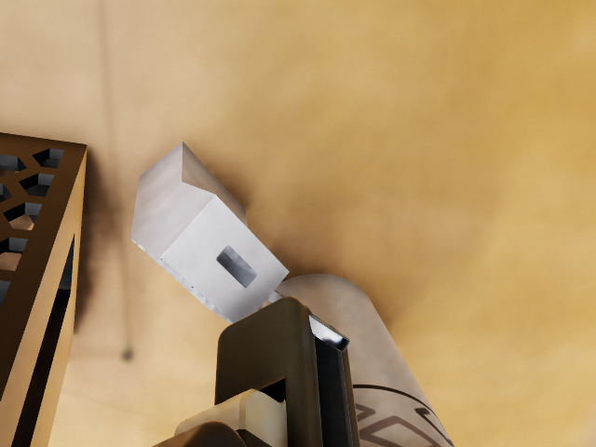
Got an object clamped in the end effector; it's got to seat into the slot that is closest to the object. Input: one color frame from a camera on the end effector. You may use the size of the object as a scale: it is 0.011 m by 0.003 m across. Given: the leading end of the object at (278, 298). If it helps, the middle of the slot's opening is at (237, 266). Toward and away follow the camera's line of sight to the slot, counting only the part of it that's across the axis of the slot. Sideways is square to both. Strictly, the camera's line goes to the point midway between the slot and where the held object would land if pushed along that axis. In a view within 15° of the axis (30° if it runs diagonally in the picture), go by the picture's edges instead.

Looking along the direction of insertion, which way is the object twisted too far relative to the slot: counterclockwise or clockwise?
counterclockwise
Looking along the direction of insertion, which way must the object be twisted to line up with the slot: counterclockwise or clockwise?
clockwise
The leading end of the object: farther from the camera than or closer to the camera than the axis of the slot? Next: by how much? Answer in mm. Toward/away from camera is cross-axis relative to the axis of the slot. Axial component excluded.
2.1 mm closer
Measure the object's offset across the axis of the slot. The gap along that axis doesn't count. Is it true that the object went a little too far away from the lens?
No
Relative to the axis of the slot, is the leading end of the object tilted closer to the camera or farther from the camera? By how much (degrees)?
4° closer
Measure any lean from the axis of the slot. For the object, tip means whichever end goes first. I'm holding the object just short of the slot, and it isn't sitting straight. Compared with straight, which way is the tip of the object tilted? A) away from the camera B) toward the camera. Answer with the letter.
B
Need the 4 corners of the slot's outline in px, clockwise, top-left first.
(228, 244), (258, 274), (245, 289), (215, 259)
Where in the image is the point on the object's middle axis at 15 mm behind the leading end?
(314, 324)
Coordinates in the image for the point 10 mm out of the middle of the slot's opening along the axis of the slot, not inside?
(255, 276)
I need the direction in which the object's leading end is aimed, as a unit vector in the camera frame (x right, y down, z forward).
[-0.55, -0.29, 0.79]
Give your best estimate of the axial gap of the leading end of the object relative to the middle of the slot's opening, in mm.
26.1
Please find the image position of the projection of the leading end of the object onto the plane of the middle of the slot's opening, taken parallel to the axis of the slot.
(227, 270)
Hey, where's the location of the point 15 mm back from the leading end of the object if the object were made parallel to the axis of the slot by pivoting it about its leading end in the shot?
(314, 318)
